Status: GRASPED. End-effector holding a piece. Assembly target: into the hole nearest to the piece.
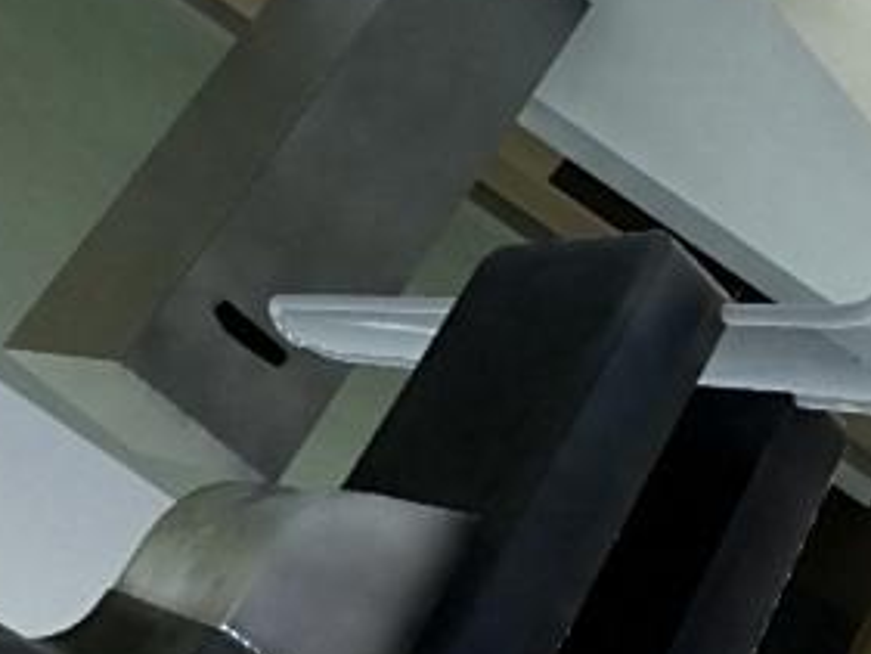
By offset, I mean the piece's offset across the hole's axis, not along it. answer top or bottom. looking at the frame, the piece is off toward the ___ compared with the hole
top
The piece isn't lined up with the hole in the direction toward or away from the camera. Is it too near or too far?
Too near
